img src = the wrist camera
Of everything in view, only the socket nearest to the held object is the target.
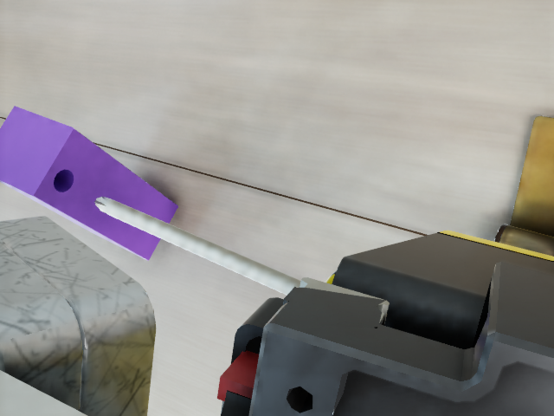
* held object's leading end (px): (96, 200)
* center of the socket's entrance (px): (63, 180)
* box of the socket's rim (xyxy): [53, 169, 73, 192]
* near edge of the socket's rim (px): (54, 176)
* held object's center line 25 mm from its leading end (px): (148, 224)
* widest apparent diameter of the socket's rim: 24 px
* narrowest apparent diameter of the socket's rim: 19 px
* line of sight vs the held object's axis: 44 deg
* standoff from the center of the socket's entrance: 16.2 mm
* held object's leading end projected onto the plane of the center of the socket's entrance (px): (65, 187)
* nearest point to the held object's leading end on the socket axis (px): (94, 194)
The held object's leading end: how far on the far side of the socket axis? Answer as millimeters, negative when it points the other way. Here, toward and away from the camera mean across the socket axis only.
2.0
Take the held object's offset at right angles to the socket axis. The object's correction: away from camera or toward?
Toward the camera.
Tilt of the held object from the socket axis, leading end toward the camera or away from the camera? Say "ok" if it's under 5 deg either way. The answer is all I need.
ok
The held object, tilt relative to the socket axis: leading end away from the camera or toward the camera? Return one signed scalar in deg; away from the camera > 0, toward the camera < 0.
-1
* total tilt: 1 deg
